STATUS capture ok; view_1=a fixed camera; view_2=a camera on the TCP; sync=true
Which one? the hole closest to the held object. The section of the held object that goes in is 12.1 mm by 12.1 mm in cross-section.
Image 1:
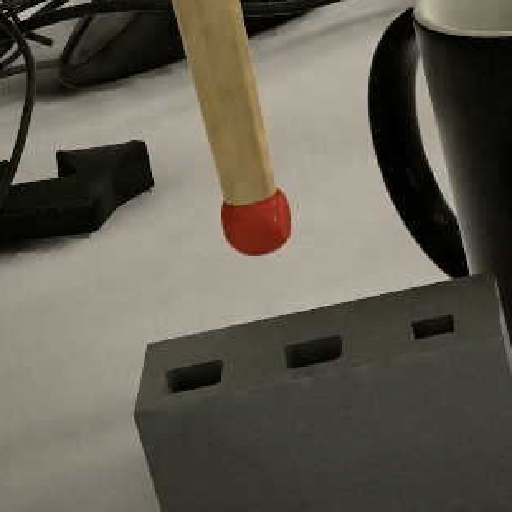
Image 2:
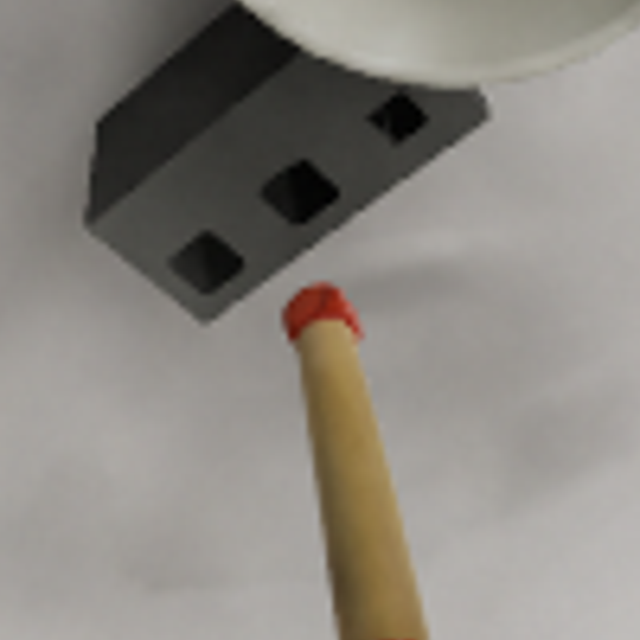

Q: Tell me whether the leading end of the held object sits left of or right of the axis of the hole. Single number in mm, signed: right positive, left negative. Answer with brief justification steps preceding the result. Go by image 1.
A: Leading end at [263, 248], hole at [311, 352]
Gap along the axis ≈ 27.8 mm
Pushed straight in, it lands at [294, 369]
Its miss has a component of 20.8 px left
Scale that way ≈ 4.79 px/mm
Offset = 20.8 / 4.79 = 4.3 mm
=> -4.3
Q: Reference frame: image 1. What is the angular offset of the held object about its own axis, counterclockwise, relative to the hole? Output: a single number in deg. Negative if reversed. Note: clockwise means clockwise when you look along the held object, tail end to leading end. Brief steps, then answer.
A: Across its leading end, its midline runs from [236, 250] to [290, 245]
Matched to the hole, that would run from [235, 253] to [290, 242]
So it's rolled about 11° clockwise
=> -11
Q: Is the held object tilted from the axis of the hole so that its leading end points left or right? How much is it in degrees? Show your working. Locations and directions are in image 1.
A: Leading end at [263, 248]
50 mm back along its center line: [210, 19]
If it were straight, that would be at [203, 17]
The difference has a component of 6.9 px right
At about 5.09 px/mm, that's 6.9 / 5.09 = 1.4 mm
Its tail end leans asin(1.4 / 50) = 2° that way, so its leading end points left
=> left, 2°
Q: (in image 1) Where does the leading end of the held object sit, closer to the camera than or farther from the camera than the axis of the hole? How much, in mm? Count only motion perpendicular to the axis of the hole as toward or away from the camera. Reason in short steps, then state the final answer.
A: Image 1: leading end at [263, 248], hole at [311, 352]
Image 2: leading end at [318, 303], hole at [299, 193]
Let g be the gap along the axis, d the offset away from image 1's camera, and s the offset to the right in image 1
s ≈ -4.4 mm
In image 1 it looks 23.1 mm out along the axis: 0.92 g + 0.39 d = 23.1
In image 2 it looks 21.2 mm out along the axis: 0.53 g - 0.63 d - 0.57 s = 21.2
Solving: g = 27.8 mm, d = -6.3 mm
=> closer, 6.3 mm
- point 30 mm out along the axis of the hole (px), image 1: [278, 222]
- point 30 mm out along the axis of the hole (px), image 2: [309, 278]
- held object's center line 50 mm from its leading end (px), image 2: [355, 490]
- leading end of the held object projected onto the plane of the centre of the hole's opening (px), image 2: [308, 223]
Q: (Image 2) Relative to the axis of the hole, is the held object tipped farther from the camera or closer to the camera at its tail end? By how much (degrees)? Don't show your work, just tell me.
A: farther, 1°
